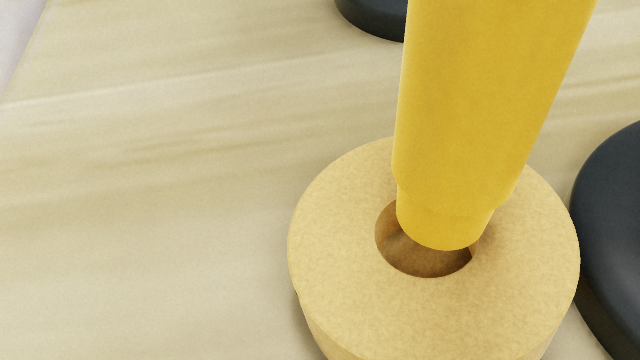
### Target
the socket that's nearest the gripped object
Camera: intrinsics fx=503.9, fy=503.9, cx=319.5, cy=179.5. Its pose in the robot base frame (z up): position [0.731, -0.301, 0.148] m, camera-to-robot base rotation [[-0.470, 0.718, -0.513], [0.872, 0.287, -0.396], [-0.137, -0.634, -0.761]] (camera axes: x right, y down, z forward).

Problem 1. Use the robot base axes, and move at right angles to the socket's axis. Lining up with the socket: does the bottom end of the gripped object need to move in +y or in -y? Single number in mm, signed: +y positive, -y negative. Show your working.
Move right ≈ -3.6 mm, along [-0.30, 0.95, 0.00]
Move away from the camera ≈ -2.8 mm, along [-0.95, -0.30, 0.00]
y: -3.6 × 0.95 + -2.8 × -0.3 = -2.6 mm
Answer: -2.6

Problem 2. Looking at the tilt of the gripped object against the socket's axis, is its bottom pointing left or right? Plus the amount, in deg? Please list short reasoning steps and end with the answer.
Bottom at [440, 215]
50 mm back along its center line: [480, 62]
If it were straight, that would be at [450, 70]
The difference has a component of 29.6 px right
At about 5.14 px/mm, that's 29.6 / 5.14 = 5.8 mm
Its top leans asin(5.8 / 50) = 7° that way, so its bottom points left
Answer: 7 degrees left

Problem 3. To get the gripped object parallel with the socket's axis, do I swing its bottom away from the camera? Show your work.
If it were straight, the gripped object would be seen about 36° from end-on
It's seen about 40° from end-on
Its top leans 40 - 36 = 4° away from the camera, so its bottom points towards the camera
Answer: yes

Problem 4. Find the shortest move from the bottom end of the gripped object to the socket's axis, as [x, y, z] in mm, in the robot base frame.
[3.8, -2.6, 0.0]

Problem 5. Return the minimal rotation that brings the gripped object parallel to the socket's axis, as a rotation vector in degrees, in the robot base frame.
[5, 5, 0]

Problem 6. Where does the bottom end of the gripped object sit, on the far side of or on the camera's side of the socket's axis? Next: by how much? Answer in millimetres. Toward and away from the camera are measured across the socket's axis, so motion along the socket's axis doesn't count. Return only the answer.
2.8 mm to the far side

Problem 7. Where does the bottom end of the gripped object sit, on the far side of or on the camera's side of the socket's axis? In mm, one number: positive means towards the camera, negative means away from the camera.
-2.8

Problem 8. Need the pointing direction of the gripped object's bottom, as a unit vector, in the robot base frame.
[0.09, -0.09, -0.99]
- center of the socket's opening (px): [425, 232]
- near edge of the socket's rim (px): [422, 277]
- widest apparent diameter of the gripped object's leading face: 91 px
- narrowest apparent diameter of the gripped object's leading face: 68 px
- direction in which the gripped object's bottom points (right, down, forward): [0.01, 0.67, 0.74]
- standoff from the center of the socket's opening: 4.8 mm
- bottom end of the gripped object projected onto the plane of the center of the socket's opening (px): [439, 225]
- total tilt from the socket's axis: 8 degrees
